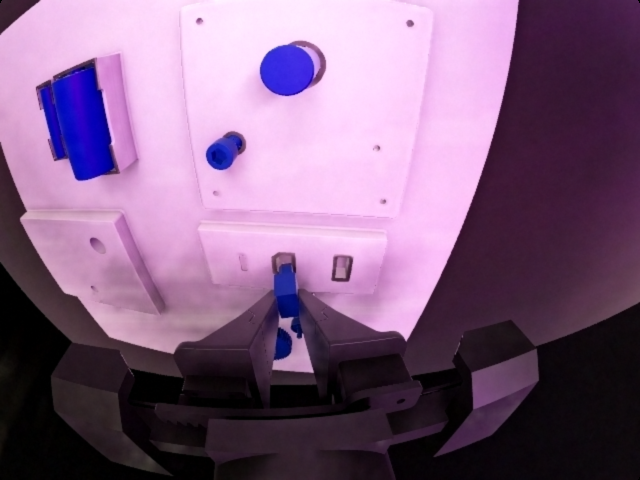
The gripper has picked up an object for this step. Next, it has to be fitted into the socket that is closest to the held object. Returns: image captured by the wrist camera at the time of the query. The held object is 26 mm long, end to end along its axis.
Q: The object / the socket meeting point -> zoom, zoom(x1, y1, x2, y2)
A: zoom(220, 230, 320, 330)
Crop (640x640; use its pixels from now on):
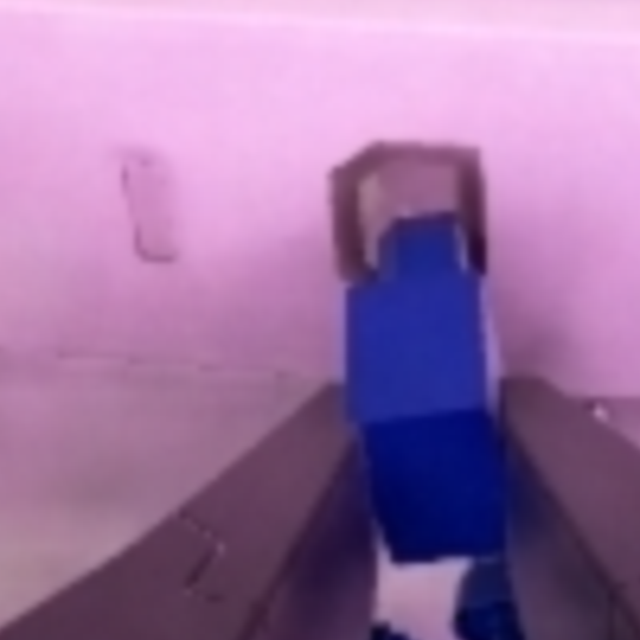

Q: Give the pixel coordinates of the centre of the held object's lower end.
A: (429, 276)

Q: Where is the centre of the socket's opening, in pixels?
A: (408, 230)

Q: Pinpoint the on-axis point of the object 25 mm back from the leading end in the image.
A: (439, 479)

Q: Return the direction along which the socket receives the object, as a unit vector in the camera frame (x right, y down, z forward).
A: [0.03, -0.63, 0.78]

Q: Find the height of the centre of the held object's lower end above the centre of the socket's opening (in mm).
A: 6.4 mm

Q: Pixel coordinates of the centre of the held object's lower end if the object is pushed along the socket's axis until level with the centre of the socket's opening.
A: (437, 230)

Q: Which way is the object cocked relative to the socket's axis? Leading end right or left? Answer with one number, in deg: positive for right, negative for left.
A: -8

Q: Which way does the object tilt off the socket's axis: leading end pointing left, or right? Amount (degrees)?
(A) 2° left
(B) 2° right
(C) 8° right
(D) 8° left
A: D

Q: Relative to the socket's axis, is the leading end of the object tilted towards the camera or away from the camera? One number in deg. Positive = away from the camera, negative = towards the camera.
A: 2

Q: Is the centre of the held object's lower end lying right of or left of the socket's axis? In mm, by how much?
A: right, 2.8 mm

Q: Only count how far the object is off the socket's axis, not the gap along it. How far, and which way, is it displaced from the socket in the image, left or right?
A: 2.8 mm right
